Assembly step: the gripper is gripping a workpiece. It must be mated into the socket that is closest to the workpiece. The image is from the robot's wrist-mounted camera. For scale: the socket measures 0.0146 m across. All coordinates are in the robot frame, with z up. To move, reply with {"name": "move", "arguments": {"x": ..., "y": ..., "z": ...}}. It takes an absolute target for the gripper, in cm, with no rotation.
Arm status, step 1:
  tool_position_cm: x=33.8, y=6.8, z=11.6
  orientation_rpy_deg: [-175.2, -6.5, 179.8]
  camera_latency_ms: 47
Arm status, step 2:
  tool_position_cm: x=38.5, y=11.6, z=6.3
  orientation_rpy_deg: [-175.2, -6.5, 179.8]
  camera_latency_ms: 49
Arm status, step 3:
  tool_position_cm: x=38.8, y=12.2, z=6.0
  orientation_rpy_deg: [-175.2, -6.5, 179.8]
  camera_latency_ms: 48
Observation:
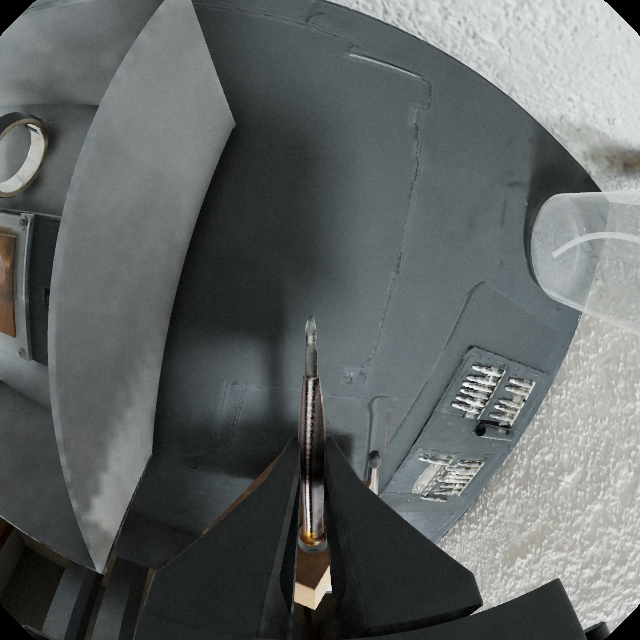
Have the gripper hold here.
{"name": "move", "arguments": {"x": 38.8, "y": 12.2, "z": 6.0}}
